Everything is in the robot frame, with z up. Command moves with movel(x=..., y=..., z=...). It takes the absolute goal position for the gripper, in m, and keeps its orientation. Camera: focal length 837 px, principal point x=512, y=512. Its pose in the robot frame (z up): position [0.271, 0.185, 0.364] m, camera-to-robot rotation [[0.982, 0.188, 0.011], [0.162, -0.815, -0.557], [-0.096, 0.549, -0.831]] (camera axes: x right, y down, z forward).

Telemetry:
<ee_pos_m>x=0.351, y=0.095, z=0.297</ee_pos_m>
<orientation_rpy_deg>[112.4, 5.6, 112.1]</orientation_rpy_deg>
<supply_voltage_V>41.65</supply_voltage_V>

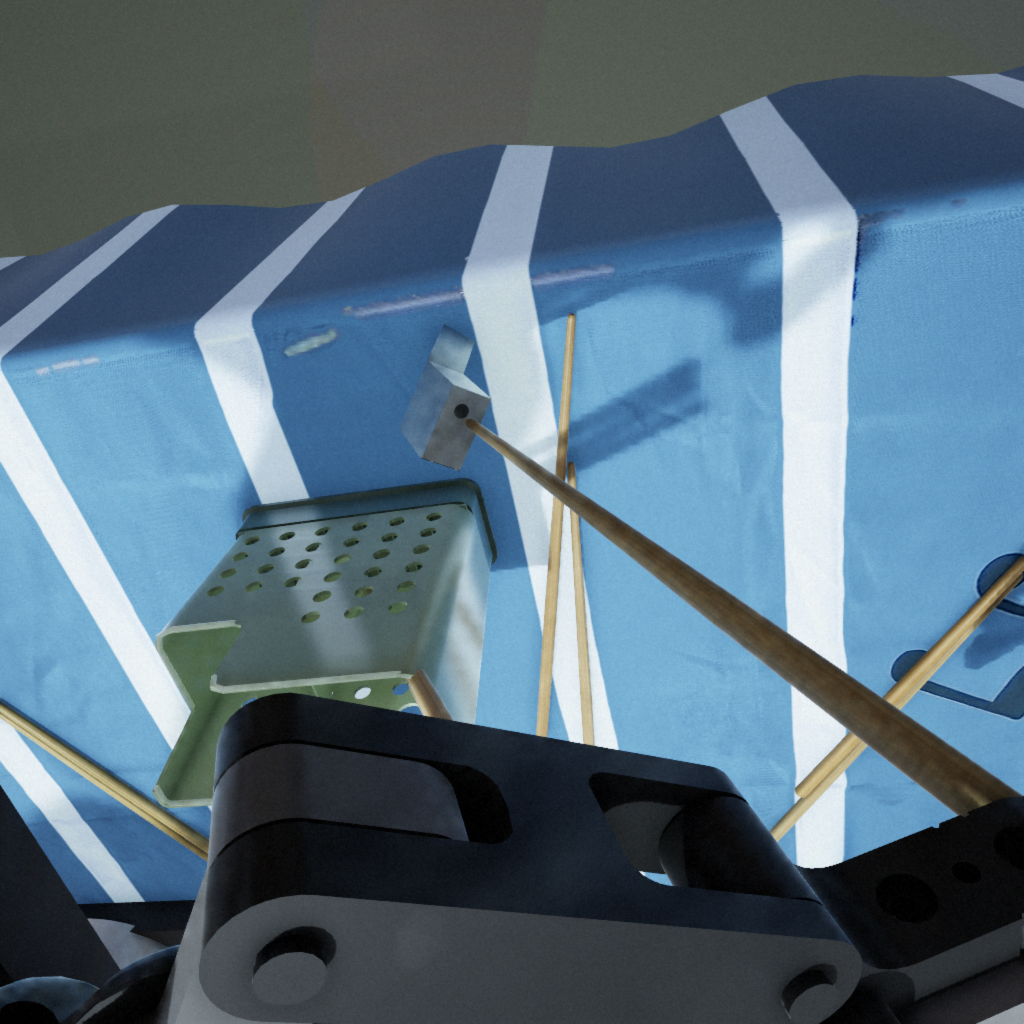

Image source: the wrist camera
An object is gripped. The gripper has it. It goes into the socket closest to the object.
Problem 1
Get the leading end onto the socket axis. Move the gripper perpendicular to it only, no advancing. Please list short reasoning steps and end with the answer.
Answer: Now at x=0.351, y=0.095, z=0.297
Move by x=-0.002, y=0.003, z=0.000
x: 0.351 - 0.002 = 0.349
y: 0.095 + 0.003 = 0.098
z: 0.297 + 0.000 = 0.297
=> movel(x=0.349, y=0.098, z=0.297)

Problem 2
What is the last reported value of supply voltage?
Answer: 41.65 V
